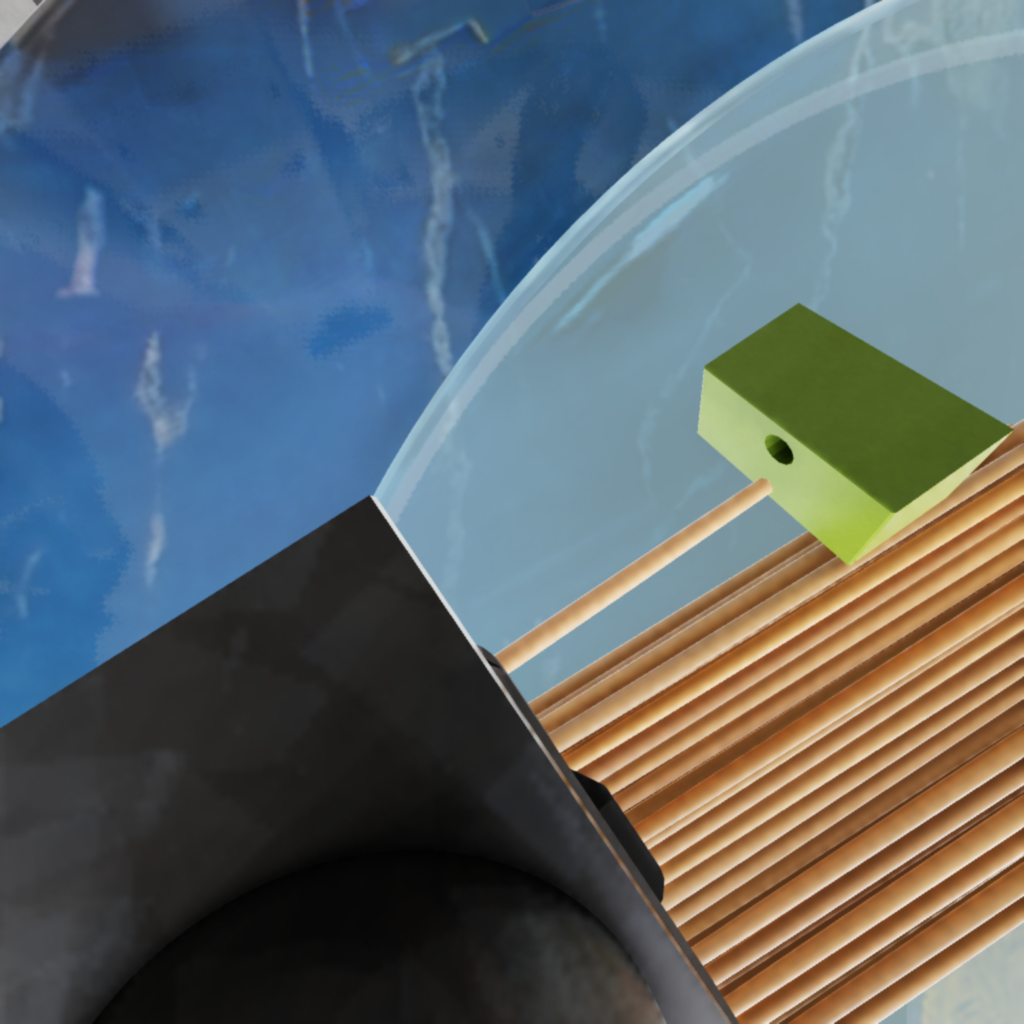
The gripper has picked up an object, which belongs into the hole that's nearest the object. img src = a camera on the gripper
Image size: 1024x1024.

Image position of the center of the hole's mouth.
(778, 449)
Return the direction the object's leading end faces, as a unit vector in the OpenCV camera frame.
[0.83, -0.55, 0.05]
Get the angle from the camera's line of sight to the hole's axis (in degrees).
60
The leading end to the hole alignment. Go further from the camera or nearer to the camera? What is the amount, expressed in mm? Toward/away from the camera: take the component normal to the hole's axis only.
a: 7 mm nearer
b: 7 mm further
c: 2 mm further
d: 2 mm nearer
b
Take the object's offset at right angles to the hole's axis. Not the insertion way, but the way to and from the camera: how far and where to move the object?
7 mm farther from the camera
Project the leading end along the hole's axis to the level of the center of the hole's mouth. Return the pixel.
(804, 458)
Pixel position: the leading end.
(767, 483)
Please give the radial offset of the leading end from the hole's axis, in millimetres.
10
